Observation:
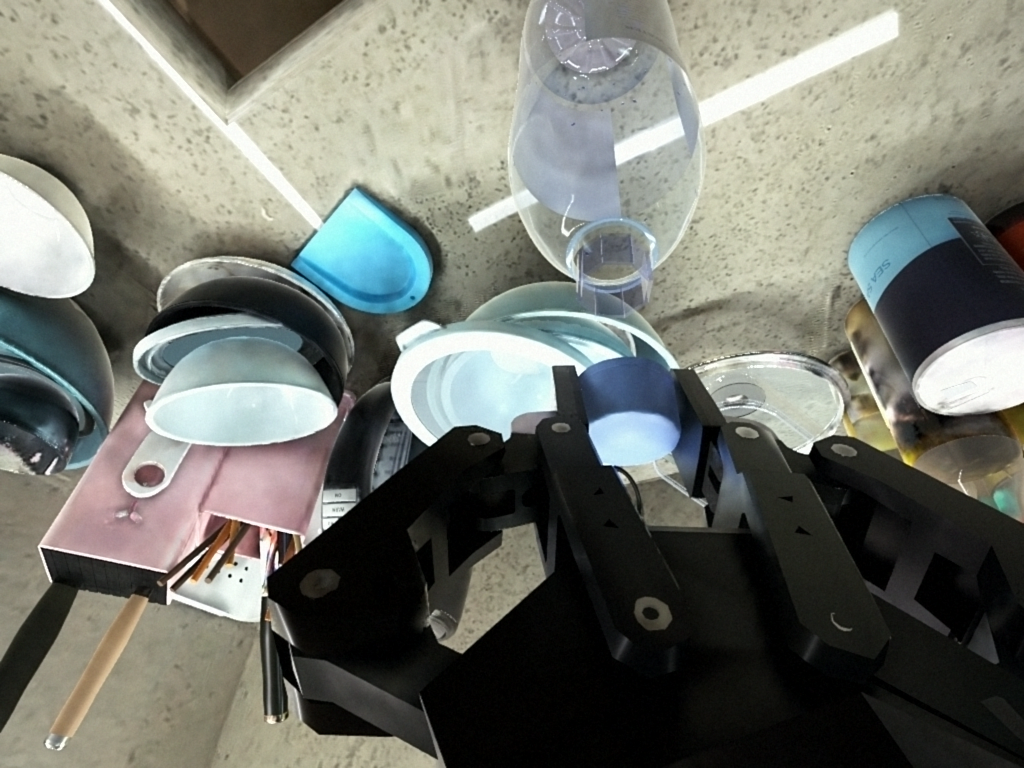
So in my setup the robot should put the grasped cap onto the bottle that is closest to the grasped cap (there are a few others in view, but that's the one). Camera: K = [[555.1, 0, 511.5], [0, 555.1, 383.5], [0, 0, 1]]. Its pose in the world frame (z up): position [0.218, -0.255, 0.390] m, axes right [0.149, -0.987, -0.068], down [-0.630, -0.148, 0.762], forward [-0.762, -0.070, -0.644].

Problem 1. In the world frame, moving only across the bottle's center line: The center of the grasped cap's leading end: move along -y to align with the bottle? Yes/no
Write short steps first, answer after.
Move right ≈ -0.2 mm, along [0.34, -0.94, 0.00]
Move to the far side ≈ -13.4 mm, along [-0.94, -0.34, 0.00]
y: -0.2 × -0.94 + -13.4 × -0.34 = 4.7 mm
Final answer: No
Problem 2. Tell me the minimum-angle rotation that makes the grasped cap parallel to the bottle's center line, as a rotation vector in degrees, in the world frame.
[-2, 1, 0]
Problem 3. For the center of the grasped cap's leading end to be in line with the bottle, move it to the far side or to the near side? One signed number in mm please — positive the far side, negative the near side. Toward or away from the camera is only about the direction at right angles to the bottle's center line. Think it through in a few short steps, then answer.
Leading end at (622, 388), bottle at (614, 291)
Gap along the axis ≈ 29.4 mm
Pushed straight on, it lands at (617, 321)
Its miss has a component of 30.8 px to the far side
Scale that way ≈ 2.29 px/mm
Offset = 30.8 / 2.29 = 13.4 mm
Final answer: -13.4
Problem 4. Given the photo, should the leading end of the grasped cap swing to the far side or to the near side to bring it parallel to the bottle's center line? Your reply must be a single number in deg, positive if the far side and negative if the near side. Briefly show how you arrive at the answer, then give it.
Leading end at (622, 388)
10 mm back along its center line: (625, 416)
If it were straight, that would be at (624, 415)
The difference has a component of 0.7 px to the far side
At about 2.08 px/mm, that's 0.7 / 2.08 = 0.3 mm
Its back end leans asin(0.3 / 10) = 2° that way, so its leading end points to the near side
Final answer: 2
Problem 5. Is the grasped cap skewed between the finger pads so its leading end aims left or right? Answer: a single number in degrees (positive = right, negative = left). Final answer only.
1
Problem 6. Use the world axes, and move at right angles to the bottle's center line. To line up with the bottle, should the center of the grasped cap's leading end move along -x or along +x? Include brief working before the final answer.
Move right ≈ -0.2 mm, along [0.34, -0.94, 0.00]
Move to the far side ≈ -13.4 mm, along [-0.94, -0.34, 0.00]
x: -0.2 × 0.34 + -13.4 × -0.94 = 12.5 mm
Final answer: +x
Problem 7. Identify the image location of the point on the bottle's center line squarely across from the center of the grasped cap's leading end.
(619, 358)
